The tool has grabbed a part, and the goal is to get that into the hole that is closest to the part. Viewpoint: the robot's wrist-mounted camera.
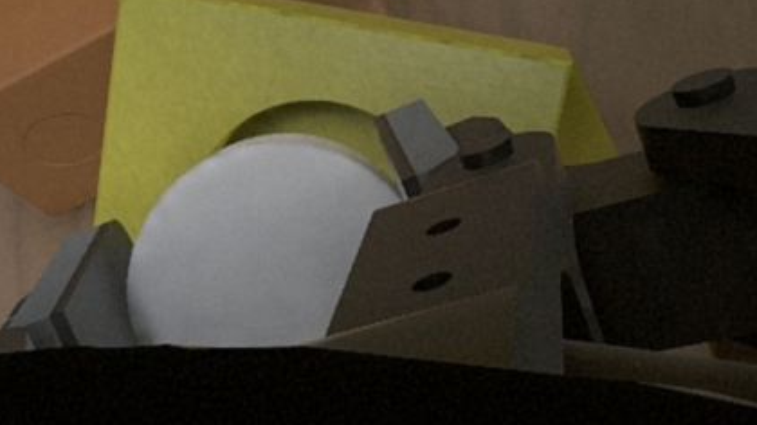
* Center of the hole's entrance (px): [315, 229]
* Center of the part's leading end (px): [287, 270]
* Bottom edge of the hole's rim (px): [314, 351]
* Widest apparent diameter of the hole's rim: 261 px
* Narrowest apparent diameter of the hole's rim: 246 px
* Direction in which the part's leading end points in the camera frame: [0.07, -0.11, 0.99]
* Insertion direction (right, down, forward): [0.21, -0.24, 0.95]
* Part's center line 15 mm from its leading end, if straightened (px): [263, 306]
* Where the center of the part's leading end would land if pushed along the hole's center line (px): [330, 206]

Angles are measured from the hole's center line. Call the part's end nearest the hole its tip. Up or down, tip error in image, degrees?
Down 8°

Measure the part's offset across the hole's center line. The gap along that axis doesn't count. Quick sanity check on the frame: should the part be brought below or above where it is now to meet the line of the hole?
Below

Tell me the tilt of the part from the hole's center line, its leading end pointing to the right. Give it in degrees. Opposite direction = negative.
-8
